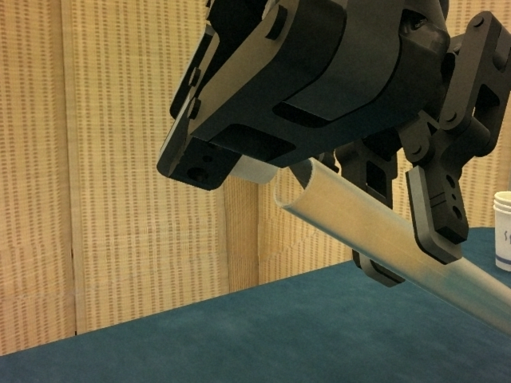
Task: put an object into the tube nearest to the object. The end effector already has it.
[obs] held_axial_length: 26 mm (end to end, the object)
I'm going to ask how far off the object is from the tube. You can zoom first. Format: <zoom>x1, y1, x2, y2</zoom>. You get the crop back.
<zoom>230, 140, 350, 260</zoom>
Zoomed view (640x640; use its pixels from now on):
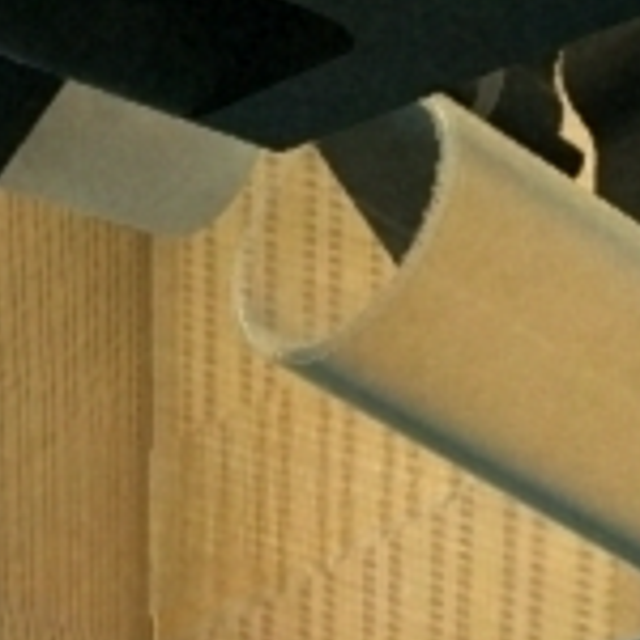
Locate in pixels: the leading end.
[223, 138]
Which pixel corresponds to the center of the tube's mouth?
[333, 214]
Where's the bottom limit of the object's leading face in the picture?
[175, 240]
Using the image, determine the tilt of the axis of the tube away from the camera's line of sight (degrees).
59
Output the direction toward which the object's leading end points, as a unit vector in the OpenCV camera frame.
[0.86, 0.36, 0.37]
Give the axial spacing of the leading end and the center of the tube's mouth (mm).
5.2
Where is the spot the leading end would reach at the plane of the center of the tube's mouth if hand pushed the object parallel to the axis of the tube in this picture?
[279, 173]
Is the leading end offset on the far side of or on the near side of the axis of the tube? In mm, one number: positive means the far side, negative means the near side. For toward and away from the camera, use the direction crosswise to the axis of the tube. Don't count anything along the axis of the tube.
8.9
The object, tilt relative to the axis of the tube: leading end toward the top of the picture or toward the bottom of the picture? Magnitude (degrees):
7 deg up
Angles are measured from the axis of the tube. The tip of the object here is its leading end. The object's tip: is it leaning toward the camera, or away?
toward
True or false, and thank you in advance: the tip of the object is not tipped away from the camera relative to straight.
True
